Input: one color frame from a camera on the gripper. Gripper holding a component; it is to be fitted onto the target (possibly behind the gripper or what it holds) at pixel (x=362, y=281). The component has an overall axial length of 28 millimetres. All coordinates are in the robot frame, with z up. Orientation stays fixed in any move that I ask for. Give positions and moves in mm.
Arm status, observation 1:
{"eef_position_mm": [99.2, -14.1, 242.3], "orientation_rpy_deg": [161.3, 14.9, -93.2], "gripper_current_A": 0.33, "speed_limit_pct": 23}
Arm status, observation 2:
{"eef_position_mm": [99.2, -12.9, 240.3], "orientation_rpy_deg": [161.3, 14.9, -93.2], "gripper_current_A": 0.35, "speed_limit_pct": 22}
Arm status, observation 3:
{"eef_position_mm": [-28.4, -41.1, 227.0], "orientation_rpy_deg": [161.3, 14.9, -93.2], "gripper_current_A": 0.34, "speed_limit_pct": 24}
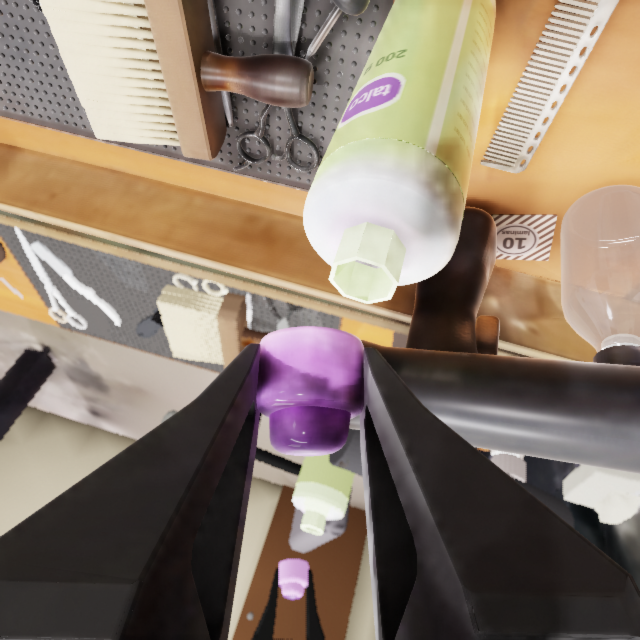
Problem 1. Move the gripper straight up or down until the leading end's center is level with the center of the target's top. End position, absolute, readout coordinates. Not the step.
[-28.4, -41.1, 196.2]
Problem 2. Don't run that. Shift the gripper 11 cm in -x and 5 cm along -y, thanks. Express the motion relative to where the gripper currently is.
[-110.0, -50.0, 0.0]
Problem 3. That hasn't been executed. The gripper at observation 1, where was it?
[99.2, -14.1, 242.3]
